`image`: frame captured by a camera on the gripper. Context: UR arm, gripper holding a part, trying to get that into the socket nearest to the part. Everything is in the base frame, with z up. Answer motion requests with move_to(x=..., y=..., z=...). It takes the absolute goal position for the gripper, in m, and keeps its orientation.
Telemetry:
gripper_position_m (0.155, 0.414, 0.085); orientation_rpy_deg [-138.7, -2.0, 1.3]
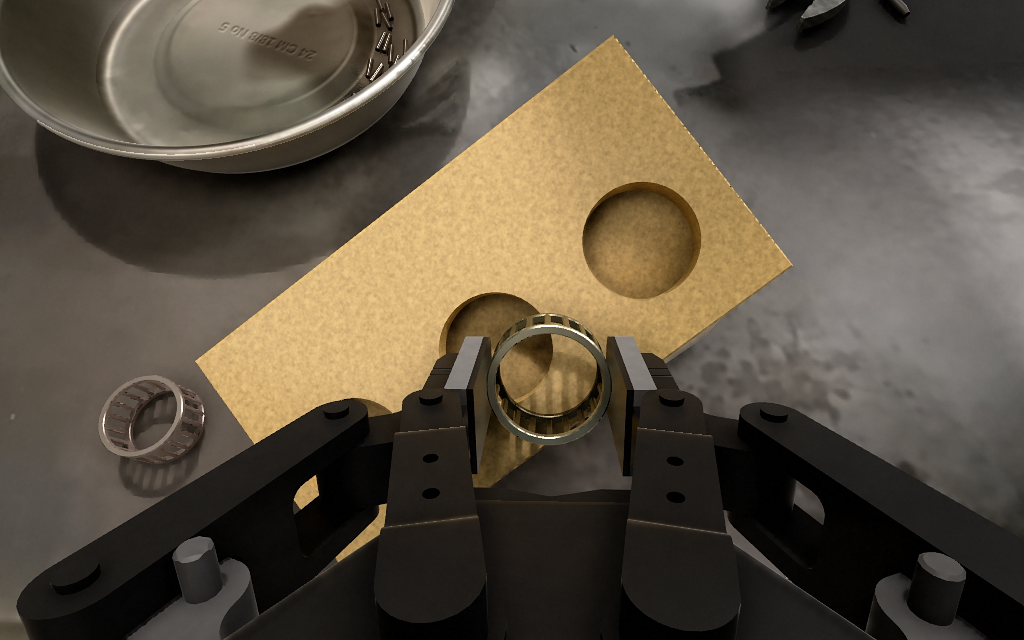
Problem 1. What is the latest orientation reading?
[-138.7, -2.0, 1.3]
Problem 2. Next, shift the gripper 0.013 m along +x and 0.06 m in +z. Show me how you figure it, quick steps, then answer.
Now at (0.155, 0.414, 0.085)
Move by (0.013, 0.000, 0.060)
x: 0.155 + 0.013 = 0.168
y: 0.414 + 0.000 = 0.414
z: 0.085 + 0.060 = 0.145
Final answer: move_to(x=0.168, y=0.414, z=0.145)
